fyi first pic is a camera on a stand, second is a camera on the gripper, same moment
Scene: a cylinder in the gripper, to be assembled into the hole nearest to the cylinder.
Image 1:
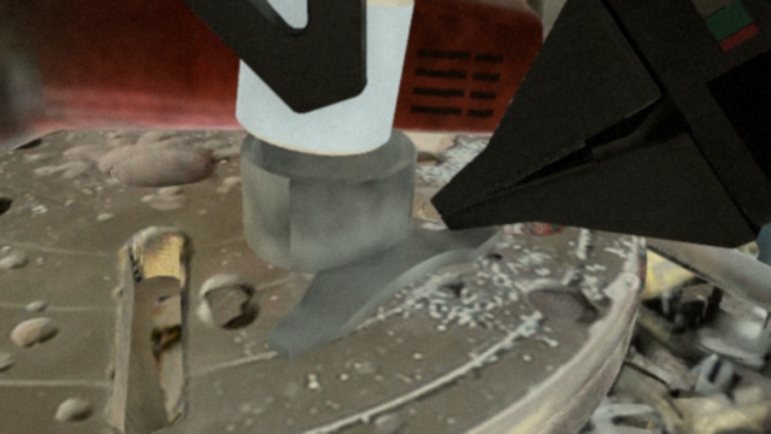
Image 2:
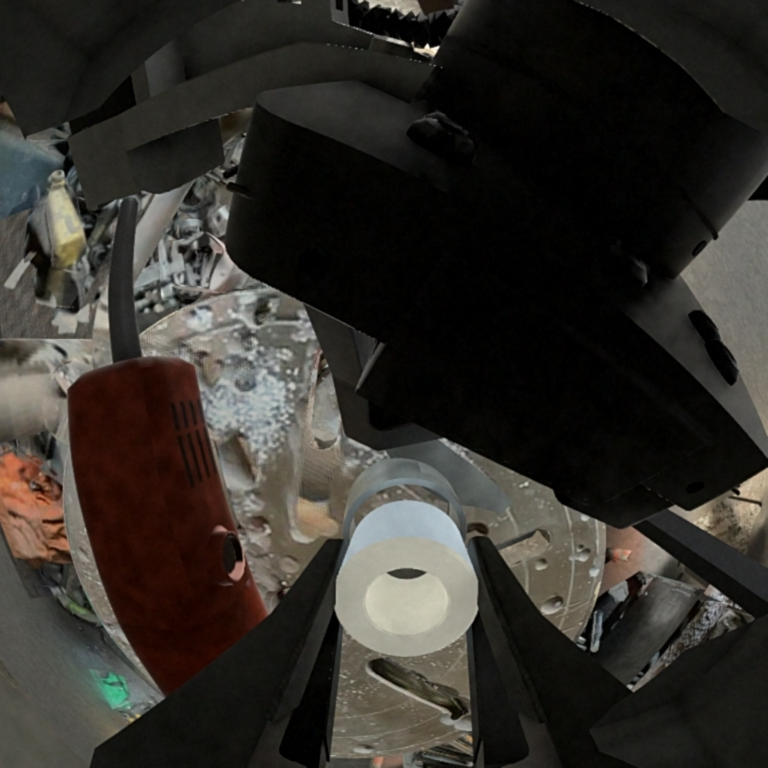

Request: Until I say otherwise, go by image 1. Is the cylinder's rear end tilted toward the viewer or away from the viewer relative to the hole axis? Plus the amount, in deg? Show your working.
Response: If it were straight, the cylinder would be seen about 68° from end-on
It's seen about 71° from end-on
Its rear end leans 71 - 68 = 3° away from the viewer, so its leading end points toward the viewer
Answer: away, 3 degrees
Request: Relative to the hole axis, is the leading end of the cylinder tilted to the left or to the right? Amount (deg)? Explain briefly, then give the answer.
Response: Leading end at (313, 129)
10 mm back along its center line: (319, 86)
If it were straight, that would be at (313, 86)
The difference has a component of 5.5 px to the right
At about 4.59 px/mm, that's 5.5 / 4.59 = 1.2 mm
Its rear end leans asin(1.2 / 10) = 7° that way, so its leading end points to the left
Answer: left, 7 degrees
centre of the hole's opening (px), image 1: (329, 145)
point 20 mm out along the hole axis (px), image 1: (331, 59)
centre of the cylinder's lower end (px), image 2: (406, 551)
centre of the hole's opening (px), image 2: (405, 535)
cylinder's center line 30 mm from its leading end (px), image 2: (406, 600)
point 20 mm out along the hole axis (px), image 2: (410, 569)
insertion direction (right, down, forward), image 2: [-0.02, -0.09, 1.00]
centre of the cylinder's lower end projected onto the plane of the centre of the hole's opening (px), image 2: (405, 545)
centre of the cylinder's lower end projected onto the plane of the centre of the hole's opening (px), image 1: (313, 144)
